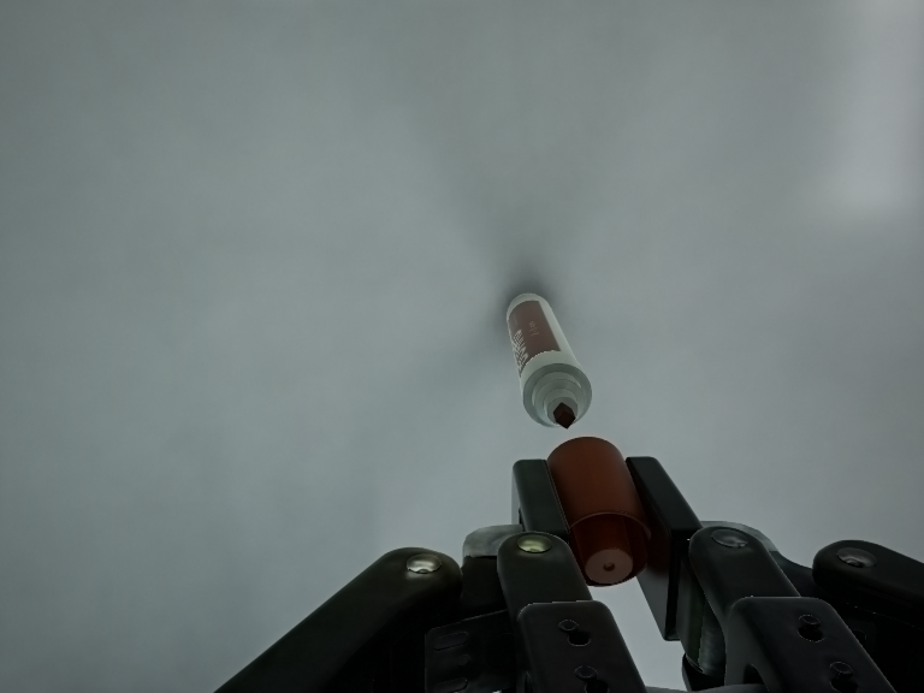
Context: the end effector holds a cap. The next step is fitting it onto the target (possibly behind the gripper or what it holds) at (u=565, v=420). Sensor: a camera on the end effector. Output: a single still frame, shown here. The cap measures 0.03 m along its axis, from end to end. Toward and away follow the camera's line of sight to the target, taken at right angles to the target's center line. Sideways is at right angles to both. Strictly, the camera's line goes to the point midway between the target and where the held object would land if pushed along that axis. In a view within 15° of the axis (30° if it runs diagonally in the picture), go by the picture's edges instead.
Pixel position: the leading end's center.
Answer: [584, 469]
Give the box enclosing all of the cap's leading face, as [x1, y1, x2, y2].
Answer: [543, 435, 624, 501]
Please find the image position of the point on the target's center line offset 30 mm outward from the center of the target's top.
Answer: [585, 475]
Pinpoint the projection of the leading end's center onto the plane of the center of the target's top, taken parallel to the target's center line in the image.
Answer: [577, 450]
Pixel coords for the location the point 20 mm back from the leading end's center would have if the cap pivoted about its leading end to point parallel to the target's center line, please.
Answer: [599, 512]
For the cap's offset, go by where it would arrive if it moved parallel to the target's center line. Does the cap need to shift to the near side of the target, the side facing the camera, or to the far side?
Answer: near
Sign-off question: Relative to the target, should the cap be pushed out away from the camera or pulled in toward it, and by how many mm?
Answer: In toward the camera, 8.3 mm
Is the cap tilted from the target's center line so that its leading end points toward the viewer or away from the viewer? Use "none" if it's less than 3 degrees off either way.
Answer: toward
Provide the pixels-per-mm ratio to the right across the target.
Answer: 4.3
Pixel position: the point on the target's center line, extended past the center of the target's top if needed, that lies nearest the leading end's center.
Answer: [571, 437]
